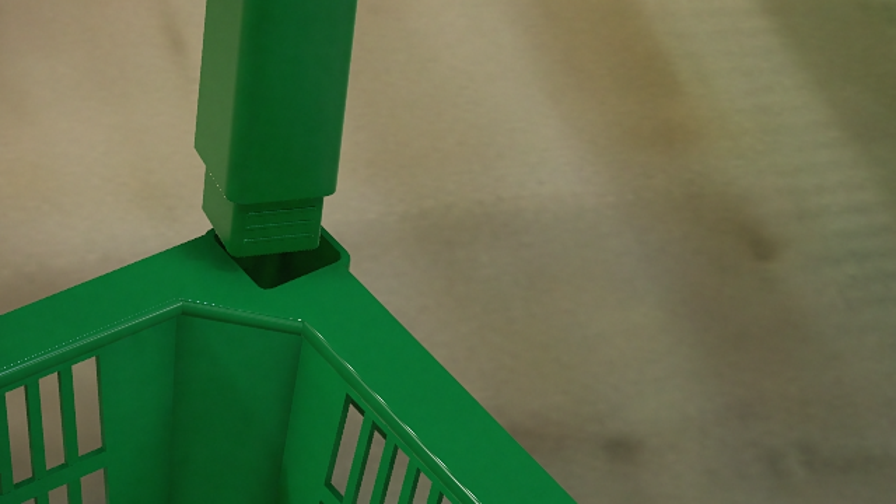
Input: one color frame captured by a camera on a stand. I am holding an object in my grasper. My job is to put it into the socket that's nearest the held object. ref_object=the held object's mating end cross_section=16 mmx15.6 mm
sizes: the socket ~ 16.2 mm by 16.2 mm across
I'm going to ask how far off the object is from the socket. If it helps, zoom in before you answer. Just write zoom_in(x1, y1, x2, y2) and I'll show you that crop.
zoom_in(80, 0, 490, 410)
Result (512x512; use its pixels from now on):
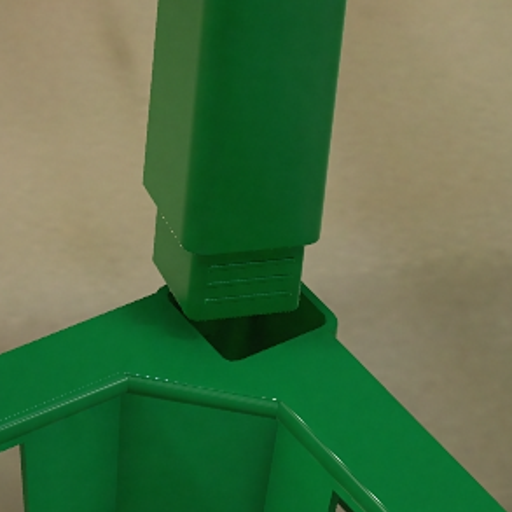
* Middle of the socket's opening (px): (246, 307)
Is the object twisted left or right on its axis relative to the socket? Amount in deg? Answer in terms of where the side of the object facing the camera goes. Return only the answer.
15° left
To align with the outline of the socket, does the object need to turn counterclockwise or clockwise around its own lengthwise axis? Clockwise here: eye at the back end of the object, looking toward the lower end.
Counterclockwise
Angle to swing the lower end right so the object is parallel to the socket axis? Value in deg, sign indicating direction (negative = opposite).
2
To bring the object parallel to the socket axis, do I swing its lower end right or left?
Right
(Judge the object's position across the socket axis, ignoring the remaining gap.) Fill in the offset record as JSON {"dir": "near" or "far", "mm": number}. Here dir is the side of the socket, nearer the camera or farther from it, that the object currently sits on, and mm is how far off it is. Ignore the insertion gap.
{"dir": "far", "mm": 1}
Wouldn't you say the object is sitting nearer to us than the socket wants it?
No
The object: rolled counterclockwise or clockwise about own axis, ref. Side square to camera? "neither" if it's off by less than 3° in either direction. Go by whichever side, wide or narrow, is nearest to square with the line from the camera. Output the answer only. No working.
Counterclockwise
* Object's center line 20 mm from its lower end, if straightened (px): (234, 169)
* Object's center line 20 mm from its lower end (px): (239, 154)
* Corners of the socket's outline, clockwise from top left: (162, 292), (263, 253), (331, 321), (229, 363)
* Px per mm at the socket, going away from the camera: 5.0
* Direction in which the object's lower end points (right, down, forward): [-0.12, 0.85, 0.52]
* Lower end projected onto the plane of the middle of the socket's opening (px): (225, 300)
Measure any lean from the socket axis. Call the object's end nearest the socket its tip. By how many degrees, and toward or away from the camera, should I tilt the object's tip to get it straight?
10 degrees, away from the camera.
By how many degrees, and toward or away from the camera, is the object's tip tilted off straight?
10 degrees, toward the camera.
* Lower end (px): (226, 286)
